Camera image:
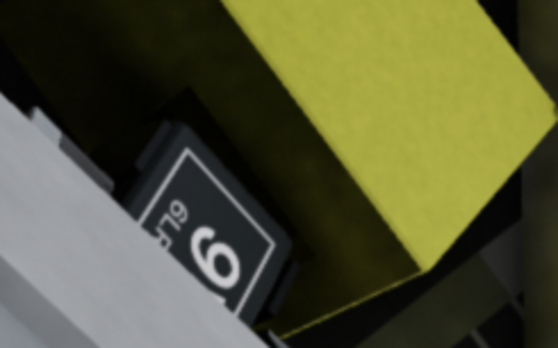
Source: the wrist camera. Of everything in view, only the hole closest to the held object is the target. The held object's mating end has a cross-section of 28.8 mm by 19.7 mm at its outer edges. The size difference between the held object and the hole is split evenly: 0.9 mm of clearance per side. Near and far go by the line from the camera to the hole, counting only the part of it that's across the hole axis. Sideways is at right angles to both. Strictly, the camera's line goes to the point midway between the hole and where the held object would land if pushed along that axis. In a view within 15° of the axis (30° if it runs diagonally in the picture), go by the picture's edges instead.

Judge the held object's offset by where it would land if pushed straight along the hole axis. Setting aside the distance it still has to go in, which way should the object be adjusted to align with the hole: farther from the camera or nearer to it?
Farther
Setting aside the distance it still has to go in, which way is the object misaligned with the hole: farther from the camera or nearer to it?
Nearer
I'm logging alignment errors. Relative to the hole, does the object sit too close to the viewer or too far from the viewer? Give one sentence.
It sits too close to the viewer.
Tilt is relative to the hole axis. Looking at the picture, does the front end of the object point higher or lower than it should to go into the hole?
higher
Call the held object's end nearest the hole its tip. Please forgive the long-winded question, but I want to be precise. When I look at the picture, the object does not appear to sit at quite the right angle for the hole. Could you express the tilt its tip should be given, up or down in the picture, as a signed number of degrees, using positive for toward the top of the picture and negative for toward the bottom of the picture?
-13°
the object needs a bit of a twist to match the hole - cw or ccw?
ccw
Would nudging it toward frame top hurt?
Yes
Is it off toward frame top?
Yes
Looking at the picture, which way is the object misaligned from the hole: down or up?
Up
